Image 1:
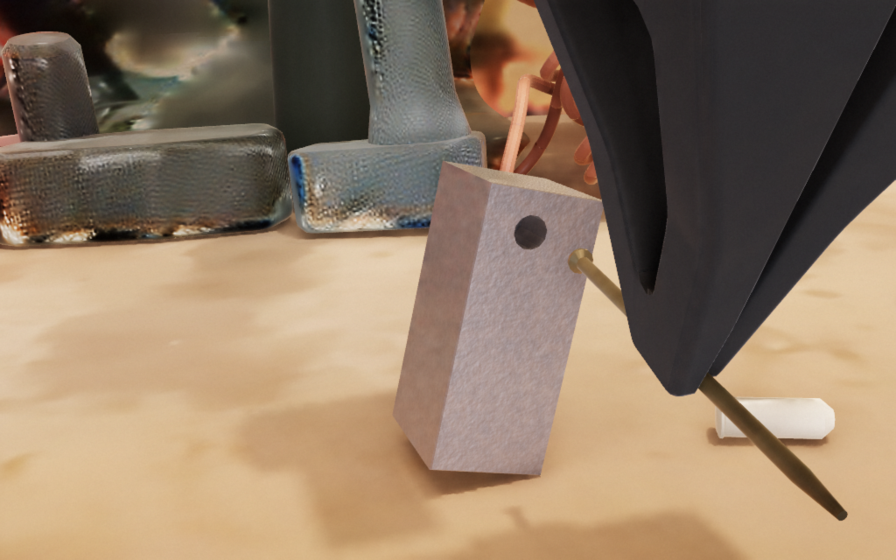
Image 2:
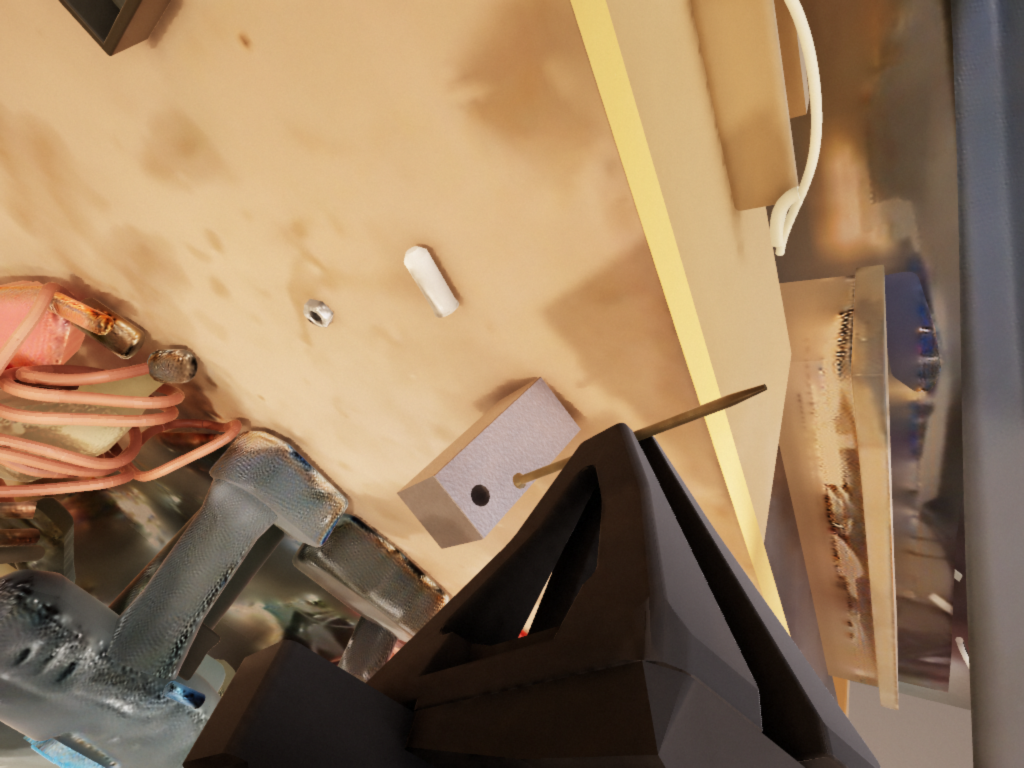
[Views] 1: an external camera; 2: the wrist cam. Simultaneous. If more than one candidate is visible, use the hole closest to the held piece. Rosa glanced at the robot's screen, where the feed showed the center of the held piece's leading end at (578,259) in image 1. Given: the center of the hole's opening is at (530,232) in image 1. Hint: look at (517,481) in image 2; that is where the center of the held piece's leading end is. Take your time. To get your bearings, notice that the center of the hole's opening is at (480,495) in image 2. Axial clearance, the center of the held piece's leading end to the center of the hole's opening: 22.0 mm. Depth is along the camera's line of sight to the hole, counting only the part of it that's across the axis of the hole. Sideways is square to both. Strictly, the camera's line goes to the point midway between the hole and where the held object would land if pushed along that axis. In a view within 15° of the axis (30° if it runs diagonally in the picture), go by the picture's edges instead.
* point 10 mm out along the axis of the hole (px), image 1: (551,243)
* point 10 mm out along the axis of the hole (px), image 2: (496,489)
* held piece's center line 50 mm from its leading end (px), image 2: (653,429)
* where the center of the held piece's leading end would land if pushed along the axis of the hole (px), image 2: (480,494)
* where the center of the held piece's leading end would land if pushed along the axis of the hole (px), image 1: (530,233)
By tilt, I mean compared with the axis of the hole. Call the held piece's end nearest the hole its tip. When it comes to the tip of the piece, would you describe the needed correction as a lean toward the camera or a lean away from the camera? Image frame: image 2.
Away
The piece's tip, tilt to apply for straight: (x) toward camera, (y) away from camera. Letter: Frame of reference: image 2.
y
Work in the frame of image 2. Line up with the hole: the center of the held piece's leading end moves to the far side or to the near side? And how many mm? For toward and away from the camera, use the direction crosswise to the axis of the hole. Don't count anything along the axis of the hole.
near side, 0.2 mm
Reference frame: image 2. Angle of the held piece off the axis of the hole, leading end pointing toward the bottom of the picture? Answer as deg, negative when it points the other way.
+1
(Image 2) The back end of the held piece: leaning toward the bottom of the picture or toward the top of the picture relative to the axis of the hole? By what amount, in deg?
up, 1°
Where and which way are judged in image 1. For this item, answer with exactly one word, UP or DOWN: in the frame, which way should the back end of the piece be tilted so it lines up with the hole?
UP
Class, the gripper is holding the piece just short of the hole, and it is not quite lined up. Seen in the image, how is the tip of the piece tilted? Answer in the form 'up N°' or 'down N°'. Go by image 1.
up 8°
